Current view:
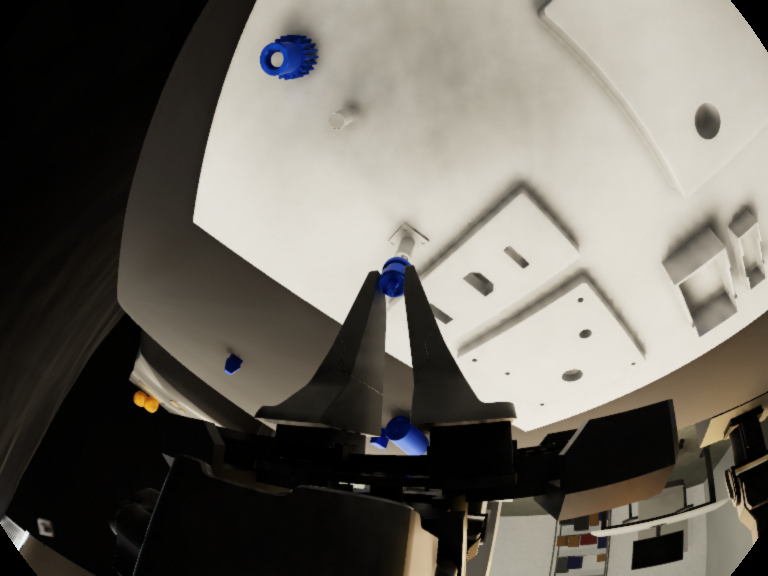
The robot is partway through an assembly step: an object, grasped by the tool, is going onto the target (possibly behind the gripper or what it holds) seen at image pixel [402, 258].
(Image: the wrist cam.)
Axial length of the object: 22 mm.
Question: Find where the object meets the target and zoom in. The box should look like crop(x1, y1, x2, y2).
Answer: crop(350, 220, 450, 320)
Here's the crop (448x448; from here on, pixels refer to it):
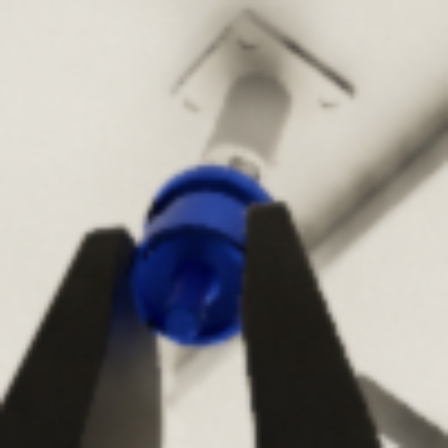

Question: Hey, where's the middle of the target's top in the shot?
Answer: (233, 172)

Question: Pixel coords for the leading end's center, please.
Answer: (214, 226)

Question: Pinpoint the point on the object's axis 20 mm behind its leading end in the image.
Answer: (184, 312)

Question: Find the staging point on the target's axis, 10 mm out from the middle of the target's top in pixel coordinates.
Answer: (213, 225)

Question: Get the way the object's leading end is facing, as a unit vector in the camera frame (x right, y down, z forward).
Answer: [0.18, -0.46, 0.87]

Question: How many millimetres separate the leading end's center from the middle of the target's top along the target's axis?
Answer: 14.4 mm

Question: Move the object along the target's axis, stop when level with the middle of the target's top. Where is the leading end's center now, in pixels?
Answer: (243, 148)

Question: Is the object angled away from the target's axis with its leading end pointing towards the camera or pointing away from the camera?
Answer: away

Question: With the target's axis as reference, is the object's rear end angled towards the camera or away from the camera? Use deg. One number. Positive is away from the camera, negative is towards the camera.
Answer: -16

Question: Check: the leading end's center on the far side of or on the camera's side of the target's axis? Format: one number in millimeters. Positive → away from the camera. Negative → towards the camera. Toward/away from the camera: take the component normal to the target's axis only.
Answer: -3.8

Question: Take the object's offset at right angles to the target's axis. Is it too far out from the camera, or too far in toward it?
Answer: Too far in toward the camera, 3.8 mm.
